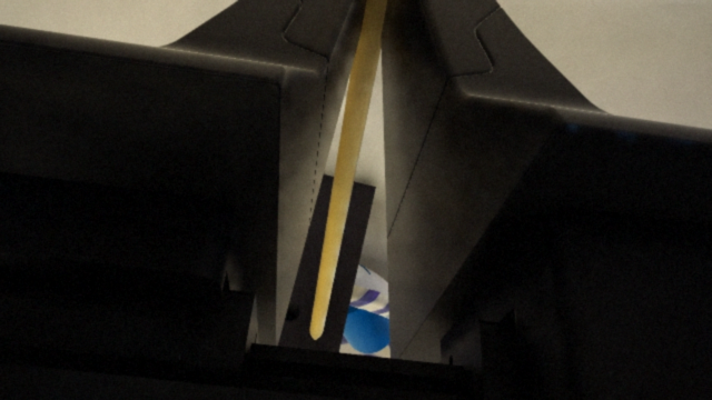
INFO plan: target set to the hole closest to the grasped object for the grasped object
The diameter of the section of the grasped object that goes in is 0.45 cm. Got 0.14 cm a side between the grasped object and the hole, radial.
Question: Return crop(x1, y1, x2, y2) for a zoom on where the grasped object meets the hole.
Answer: crop(250, 270, 380, 400)
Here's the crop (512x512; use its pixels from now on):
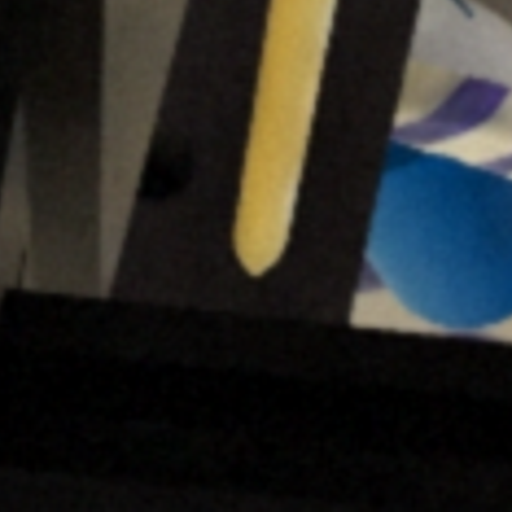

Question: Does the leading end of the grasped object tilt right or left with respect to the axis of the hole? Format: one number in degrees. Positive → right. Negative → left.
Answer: 0

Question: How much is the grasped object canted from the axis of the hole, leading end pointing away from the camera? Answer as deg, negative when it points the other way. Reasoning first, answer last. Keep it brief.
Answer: If it were straight, the grasped object would be seen about 20° from end-on
It's seen about 27° from end-on
Its tail end leans 27 - 20 = 7° farther from the camera, so its leading end points closer to the camera
So: -7

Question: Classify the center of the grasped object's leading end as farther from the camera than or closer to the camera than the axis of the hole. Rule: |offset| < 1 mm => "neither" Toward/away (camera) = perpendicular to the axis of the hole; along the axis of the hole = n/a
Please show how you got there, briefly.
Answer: Leading end at [255, 266], hole at [154, 161]
Gap along the axis ≈ 1.1 mm
Pushed straight in, it lands at [254, 271]
Its miss has a component of 97.8 px closer to the camera
Scale that way ≈ 10.85 px/mm
Offset = 97.8 / 10.85 = 9.0 mm
So: Closer

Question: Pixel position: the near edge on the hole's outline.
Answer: [148, 199]

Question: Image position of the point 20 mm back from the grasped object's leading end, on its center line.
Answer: [276, 152]

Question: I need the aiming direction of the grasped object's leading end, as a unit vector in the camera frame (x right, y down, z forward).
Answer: [-0.14, 0.65, 0.75]

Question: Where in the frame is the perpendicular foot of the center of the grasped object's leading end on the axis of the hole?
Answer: [154, 156]

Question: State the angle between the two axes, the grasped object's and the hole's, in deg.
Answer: 7
